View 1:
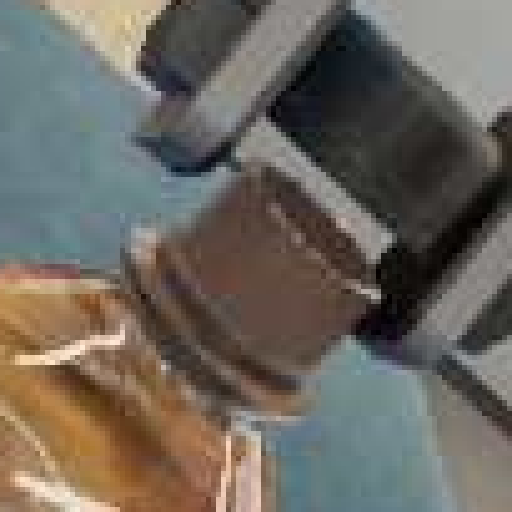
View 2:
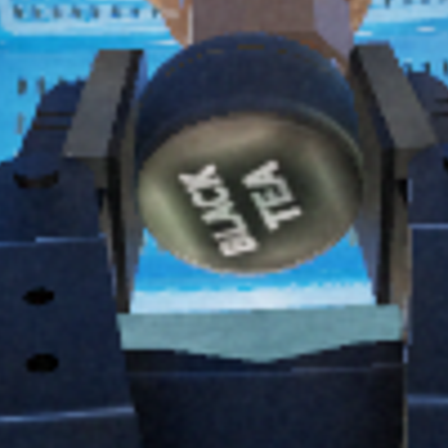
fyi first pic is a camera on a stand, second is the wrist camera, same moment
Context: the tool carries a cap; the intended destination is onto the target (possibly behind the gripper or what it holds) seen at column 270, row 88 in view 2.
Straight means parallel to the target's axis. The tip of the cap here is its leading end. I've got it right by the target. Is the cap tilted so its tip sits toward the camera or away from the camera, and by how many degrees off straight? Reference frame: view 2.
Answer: Tip away from the camera, 12°
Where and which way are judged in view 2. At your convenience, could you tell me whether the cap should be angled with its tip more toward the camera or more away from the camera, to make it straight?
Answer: Toward
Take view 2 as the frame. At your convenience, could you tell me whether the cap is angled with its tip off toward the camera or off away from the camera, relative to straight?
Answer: Away
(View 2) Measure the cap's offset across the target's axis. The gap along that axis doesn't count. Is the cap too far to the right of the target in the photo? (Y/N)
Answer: N
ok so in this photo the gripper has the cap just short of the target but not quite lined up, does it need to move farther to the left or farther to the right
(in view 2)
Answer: farther to the right
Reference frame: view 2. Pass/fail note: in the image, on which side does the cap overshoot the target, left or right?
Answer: Left
